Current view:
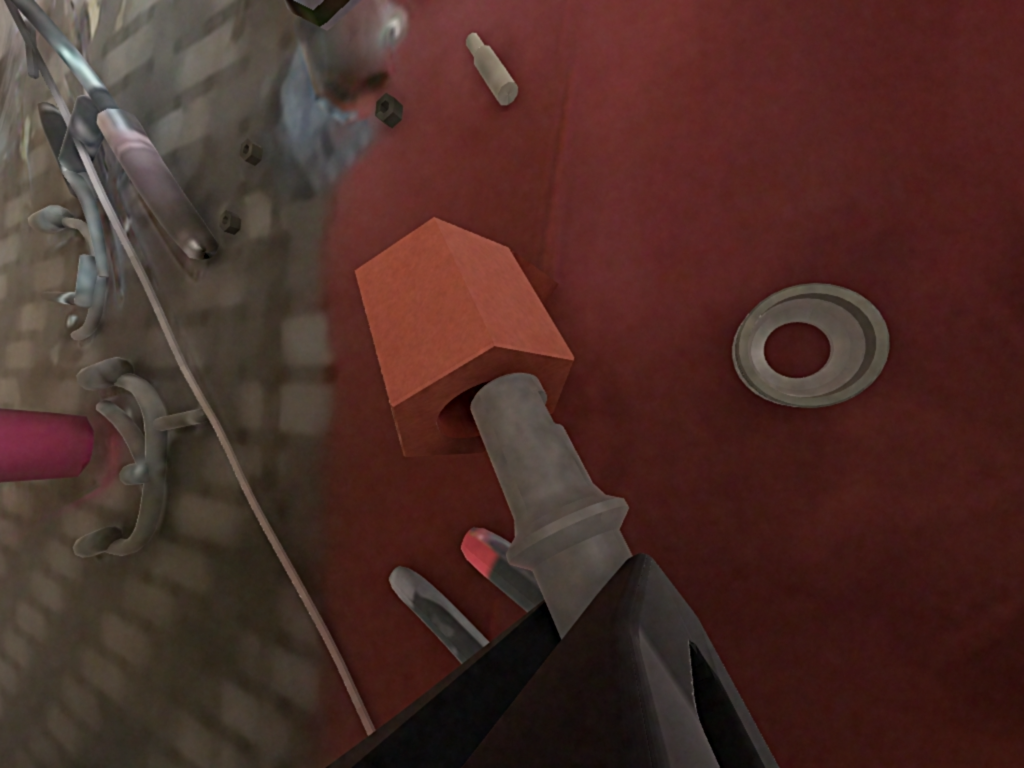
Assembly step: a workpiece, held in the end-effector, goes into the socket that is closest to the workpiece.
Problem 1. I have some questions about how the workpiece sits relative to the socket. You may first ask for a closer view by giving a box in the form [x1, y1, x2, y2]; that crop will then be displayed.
[320, 280, 730, 690]
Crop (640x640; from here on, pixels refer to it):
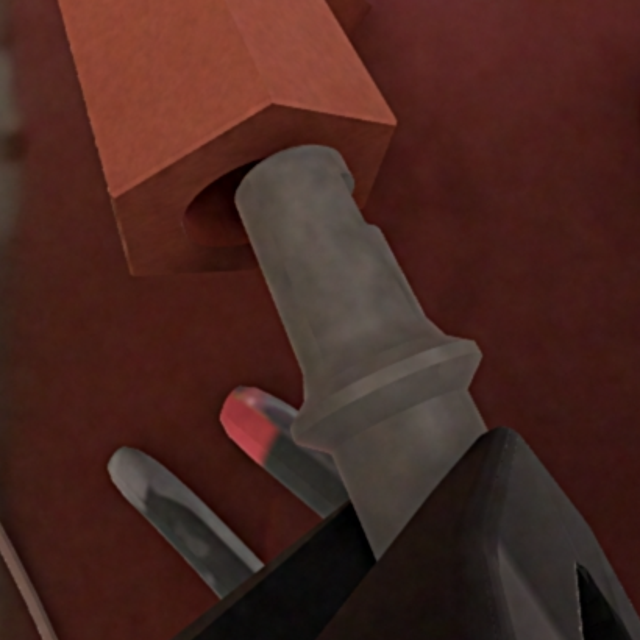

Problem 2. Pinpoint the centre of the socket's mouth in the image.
(260, 203)

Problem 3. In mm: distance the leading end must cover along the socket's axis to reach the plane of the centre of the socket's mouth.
1.9 mm

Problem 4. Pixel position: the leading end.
(287, 176)

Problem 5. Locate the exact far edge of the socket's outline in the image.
(275, 233)

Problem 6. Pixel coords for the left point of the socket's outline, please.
(185, 235)

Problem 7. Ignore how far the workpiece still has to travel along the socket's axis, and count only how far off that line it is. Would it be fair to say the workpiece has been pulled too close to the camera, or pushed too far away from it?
pulled

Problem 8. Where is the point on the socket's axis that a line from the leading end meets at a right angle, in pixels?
(264, 214)

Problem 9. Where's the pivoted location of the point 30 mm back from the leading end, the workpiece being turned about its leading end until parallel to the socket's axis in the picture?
(379, 379)

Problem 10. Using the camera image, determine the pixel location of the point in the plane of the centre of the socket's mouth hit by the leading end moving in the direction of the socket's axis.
(282, 166)

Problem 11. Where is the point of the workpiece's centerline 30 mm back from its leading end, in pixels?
(380, 379)

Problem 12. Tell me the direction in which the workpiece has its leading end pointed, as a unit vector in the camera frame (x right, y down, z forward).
[-0.38, -0.79, 0.49]

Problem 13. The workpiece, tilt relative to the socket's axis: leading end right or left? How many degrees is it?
0°

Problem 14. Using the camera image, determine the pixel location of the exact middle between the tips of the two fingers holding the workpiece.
(460, 511)

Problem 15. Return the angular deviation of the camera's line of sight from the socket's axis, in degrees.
62°
